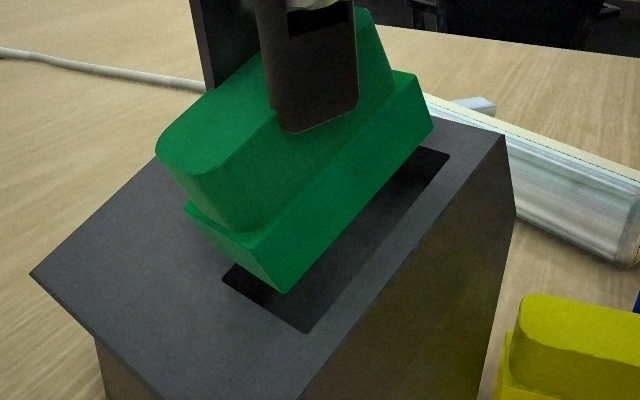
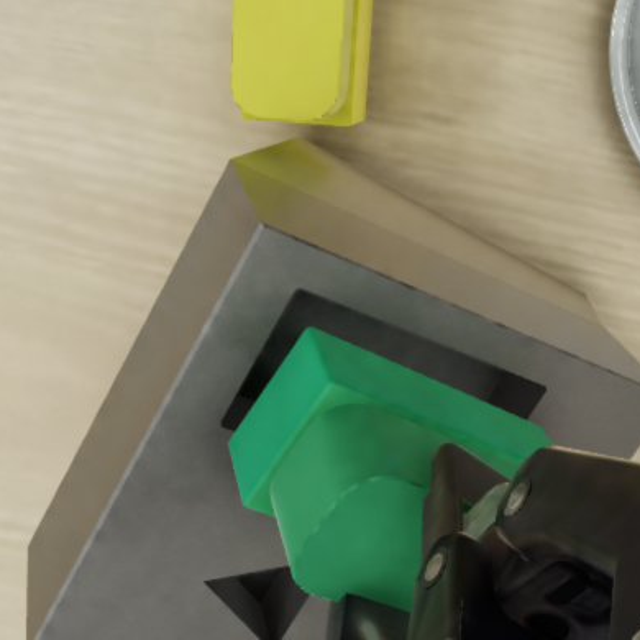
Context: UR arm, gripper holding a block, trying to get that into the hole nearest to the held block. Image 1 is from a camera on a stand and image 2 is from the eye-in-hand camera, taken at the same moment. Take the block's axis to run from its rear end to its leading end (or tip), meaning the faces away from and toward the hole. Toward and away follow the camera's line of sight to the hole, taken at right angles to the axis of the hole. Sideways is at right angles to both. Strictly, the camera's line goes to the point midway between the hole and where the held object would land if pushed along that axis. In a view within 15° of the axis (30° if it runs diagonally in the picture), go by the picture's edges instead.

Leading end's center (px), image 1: (325, 188)
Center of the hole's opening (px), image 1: (336, 217)
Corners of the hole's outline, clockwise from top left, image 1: (359, 127), (452, 155), (306, 336), (219, 279)
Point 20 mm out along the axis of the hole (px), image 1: (313, 169)
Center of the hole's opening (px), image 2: (390, 406)
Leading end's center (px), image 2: (391, 435)
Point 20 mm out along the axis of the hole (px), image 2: (419, 459)
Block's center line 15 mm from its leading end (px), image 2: (413, 482)
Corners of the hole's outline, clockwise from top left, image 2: (297, 286), (549, 387), (468, 506), (217, 426)
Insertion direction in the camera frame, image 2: [-0.25, -0.44, 0.86]
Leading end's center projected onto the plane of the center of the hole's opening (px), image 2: (378, 410)
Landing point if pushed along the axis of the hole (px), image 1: (335, 210)
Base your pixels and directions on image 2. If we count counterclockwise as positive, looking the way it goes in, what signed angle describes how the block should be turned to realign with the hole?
3°
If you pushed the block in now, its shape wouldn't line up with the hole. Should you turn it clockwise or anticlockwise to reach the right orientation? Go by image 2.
Turn it anticlockwise.
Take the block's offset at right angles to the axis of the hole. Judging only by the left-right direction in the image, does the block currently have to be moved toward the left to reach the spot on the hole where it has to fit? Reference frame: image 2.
No
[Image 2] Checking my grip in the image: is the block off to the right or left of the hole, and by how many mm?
Left, 3 mm
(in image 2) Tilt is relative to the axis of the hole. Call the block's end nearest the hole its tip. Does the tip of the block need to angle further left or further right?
Further left
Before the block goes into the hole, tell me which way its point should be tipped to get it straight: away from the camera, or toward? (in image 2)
Away
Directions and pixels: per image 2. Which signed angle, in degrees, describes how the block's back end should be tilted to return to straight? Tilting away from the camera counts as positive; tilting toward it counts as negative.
-3°
